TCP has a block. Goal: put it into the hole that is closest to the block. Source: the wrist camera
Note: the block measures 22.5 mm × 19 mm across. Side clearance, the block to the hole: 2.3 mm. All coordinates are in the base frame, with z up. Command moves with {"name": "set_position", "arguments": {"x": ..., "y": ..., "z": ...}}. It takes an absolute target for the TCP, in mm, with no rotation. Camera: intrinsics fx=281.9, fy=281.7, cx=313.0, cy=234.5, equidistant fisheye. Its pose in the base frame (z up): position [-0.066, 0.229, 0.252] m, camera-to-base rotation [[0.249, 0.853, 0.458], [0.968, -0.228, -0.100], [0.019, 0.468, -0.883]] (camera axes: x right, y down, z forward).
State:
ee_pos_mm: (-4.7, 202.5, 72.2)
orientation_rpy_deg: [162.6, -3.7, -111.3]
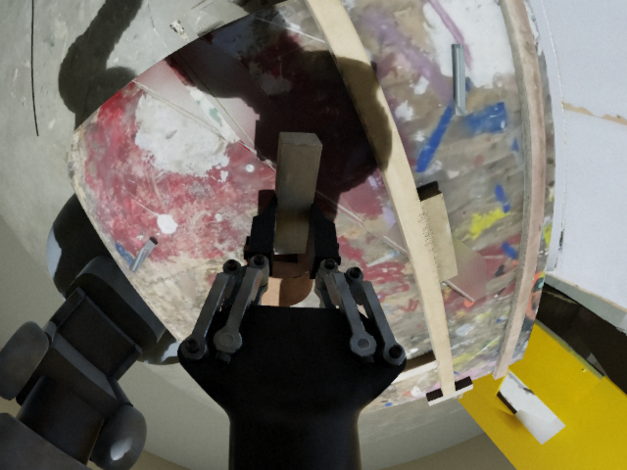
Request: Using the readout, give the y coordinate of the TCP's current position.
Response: 202.5

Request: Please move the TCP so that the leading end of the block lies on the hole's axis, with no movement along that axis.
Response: {"name": "set_position", "arguments": {"x": -6.7, "y": 197.7, "z": 71.8}}
